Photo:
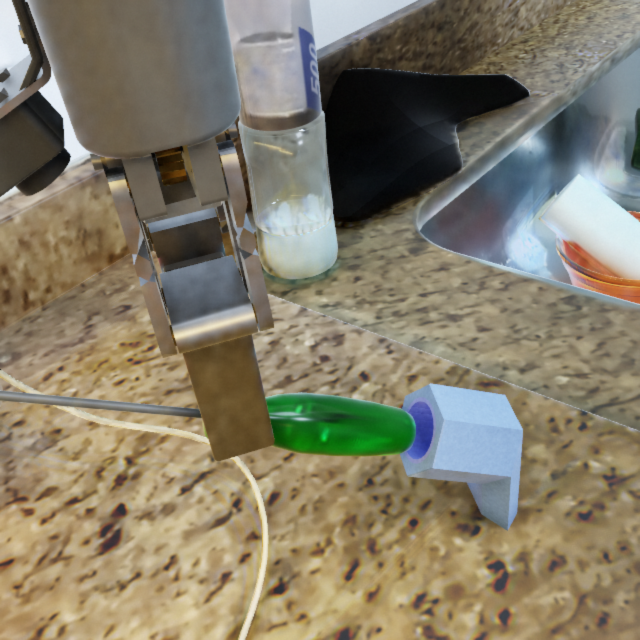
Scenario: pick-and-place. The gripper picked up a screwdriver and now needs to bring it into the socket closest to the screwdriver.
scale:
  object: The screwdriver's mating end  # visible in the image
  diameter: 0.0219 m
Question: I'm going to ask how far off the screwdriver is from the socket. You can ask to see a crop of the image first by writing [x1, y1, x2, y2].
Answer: [230, 300, 510, 580]
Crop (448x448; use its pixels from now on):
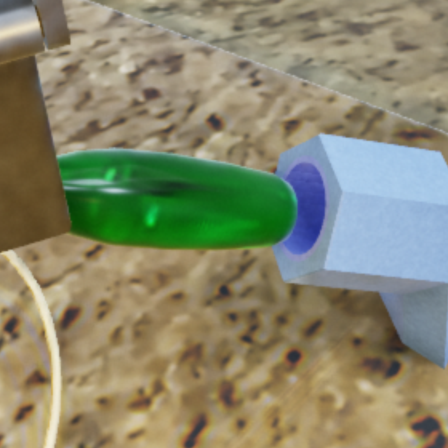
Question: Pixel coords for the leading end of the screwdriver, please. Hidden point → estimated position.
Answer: x=284, y=211
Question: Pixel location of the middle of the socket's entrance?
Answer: x=301, y=208
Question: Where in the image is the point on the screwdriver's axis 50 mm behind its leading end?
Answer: x=111, y=195
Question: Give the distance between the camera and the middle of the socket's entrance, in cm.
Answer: 33.4 cm
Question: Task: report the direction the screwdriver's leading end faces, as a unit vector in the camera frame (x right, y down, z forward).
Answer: [0.88, 0.14, 0.46]
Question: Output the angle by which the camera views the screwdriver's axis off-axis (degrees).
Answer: 55°
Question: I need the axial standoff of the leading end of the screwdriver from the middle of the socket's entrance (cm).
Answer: 0.63 cm
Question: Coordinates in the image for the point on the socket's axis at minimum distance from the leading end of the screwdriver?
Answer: x=279, y=205
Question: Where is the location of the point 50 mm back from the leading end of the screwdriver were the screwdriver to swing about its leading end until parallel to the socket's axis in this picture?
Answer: x=104, y=189
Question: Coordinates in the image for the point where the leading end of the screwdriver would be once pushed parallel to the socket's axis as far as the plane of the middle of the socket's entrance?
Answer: x=306, y=214
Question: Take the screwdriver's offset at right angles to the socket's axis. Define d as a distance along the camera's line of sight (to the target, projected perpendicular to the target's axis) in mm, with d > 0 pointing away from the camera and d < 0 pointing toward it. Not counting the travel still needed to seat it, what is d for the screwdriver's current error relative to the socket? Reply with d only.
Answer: -3.0
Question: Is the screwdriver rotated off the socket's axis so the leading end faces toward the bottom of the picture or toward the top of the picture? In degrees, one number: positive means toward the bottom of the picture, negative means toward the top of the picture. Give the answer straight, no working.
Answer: -2
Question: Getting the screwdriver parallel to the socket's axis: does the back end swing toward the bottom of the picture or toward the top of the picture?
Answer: Up
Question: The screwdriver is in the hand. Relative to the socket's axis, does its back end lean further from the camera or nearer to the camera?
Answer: Nearer
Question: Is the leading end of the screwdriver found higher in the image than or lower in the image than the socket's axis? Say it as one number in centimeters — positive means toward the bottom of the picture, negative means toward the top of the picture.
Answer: 0.15
